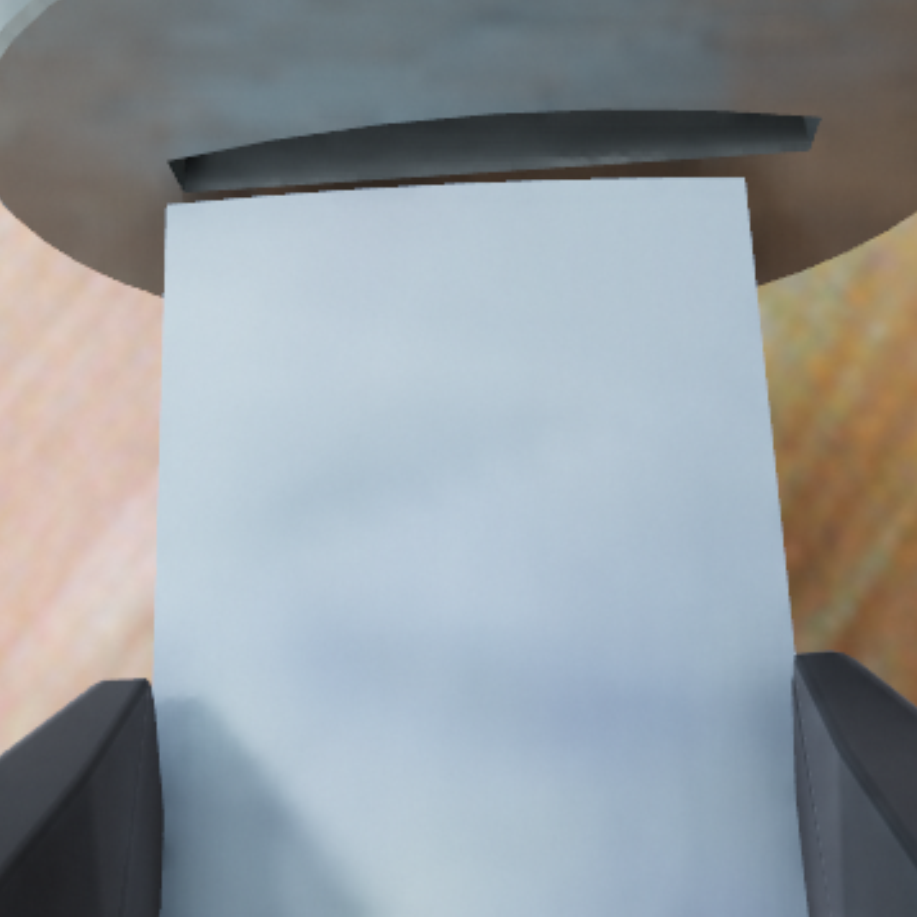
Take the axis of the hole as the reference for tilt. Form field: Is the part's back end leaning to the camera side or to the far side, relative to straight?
The back end leans 9° to the far side.
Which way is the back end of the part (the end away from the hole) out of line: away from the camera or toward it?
Away from the camera
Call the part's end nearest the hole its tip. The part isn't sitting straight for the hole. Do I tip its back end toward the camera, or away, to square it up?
Toward
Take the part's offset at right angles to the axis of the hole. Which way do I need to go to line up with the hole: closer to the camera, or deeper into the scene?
Closer to the camera.
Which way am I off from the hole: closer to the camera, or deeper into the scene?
Deeper into the scene.
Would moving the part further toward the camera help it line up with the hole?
Yes
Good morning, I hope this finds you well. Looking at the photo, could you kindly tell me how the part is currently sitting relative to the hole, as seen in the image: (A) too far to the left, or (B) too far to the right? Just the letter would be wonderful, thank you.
A
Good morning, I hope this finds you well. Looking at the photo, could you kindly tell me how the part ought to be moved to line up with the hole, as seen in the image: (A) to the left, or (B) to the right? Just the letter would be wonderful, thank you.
B
